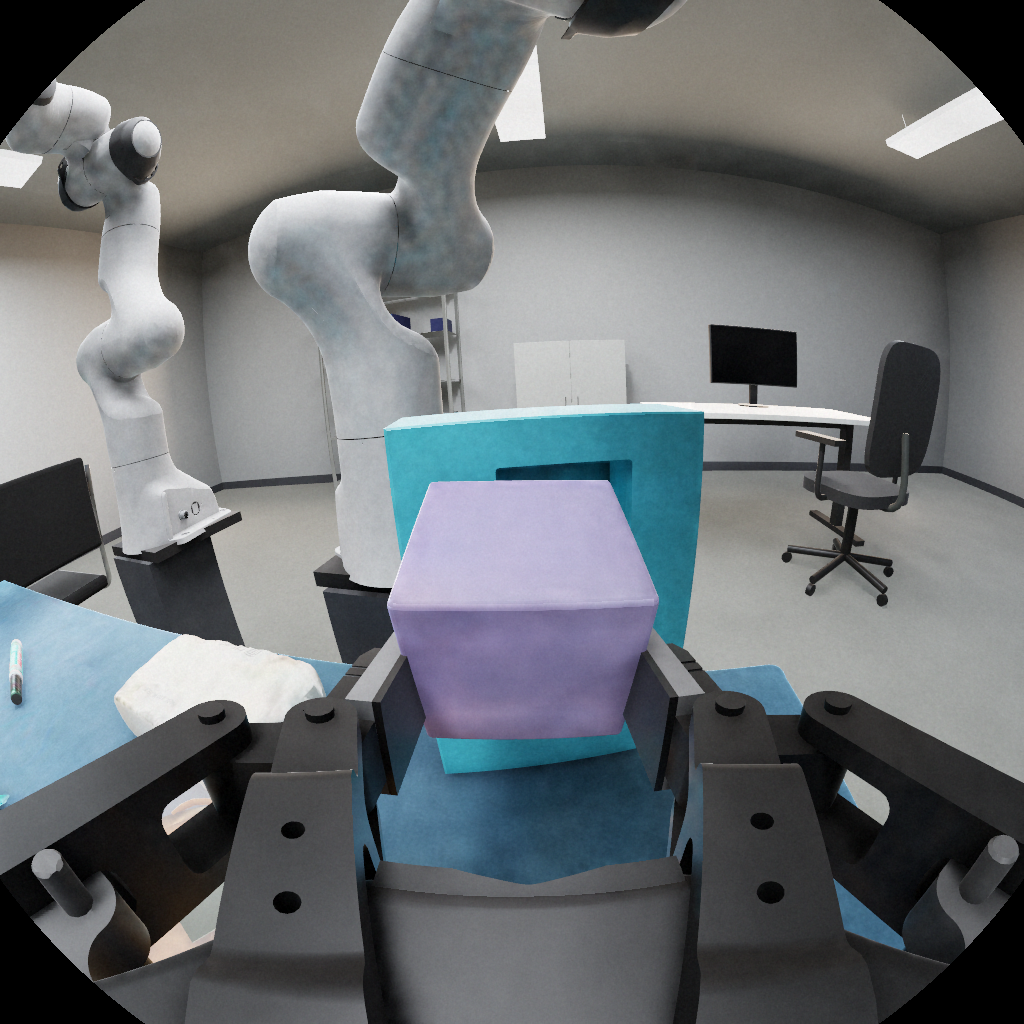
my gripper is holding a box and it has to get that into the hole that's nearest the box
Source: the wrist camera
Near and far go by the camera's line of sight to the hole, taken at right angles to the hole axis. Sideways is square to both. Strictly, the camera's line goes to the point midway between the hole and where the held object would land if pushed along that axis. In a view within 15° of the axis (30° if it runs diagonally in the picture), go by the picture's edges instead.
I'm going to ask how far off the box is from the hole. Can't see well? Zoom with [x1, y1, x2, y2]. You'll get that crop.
[250, 340, 640, 730]
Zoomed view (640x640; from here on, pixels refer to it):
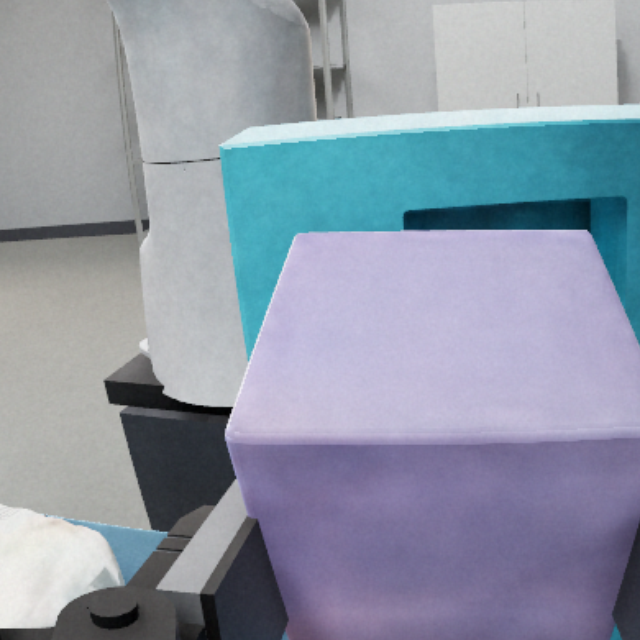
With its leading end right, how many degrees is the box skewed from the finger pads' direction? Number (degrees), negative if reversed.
-0.1
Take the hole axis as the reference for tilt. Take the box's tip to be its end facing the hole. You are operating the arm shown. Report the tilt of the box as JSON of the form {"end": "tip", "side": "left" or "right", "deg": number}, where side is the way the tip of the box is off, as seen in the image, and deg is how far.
{"end": "tip", "side": "right", "deg": 11.5}
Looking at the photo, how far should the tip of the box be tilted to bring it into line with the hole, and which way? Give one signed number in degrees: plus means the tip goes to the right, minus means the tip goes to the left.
-11.5°
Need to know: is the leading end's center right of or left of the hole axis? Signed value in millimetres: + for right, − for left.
-17.8
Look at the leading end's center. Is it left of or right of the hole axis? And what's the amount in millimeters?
17.8 mm left
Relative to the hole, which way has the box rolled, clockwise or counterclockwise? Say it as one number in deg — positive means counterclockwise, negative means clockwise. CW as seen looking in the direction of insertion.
-1.2
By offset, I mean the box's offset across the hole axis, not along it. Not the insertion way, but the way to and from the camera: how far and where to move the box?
13.2 mm farther from the camera
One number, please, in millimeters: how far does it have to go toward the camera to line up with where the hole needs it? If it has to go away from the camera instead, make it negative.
-13.2 mm
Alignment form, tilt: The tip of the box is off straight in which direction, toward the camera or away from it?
The tip is off straight by 10.0° toward the camera.
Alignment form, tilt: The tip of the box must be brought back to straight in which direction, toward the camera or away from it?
The tip must be brought back 10.0° away from the camera.
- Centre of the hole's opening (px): (521, 310)
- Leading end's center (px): (443, 347)
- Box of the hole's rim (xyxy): [402, 195, 627, 418]
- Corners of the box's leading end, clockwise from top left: (294, 230), (589, 225), (564, 440), (325, 444)
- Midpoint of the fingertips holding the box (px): (449, 548)
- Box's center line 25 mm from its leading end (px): (445, 440)
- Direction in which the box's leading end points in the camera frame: [0.00, -0.52, 0.86]
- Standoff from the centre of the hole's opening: 29.9 mm
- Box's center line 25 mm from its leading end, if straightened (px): (463, 409)
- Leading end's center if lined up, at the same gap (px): (554, 361)
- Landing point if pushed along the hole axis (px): (427, 297)
